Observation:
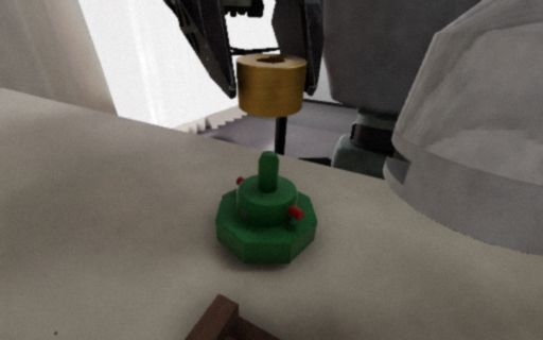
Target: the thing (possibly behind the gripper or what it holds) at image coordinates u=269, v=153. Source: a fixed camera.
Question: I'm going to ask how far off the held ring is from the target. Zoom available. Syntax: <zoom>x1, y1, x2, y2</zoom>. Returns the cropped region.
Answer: <zoom>210, 40, 360, 190</zoom>
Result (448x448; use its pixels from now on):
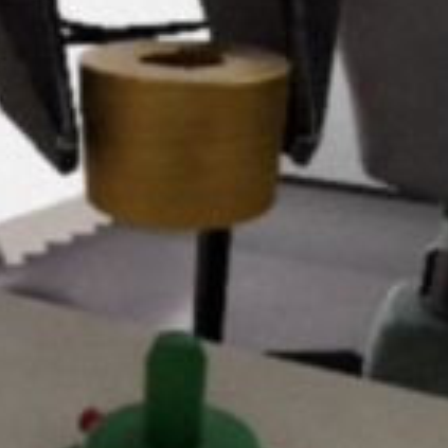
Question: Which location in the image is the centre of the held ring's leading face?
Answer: [180, 193]
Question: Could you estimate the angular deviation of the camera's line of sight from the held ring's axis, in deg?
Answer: 70°
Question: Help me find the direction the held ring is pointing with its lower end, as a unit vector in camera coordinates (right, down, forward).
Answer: [-0.03, 0.81, 0.58]
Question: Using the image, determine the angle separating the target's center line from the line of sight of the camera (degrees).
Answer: 66°
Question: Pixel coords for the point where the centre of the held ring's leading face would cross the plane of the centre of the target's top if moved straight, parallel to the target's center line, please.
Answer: [174, 317]
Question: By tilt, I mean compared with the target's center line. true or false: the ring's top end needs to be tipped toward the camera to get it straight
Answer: false
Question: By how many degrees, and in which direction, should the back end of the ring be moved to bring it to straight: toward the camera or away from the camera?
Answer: 7°, away from the camera
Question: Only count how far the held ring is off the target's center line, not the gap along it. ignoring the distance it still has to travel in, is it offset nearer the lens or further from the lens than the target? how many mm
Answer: further from the lens, 7.3 mm
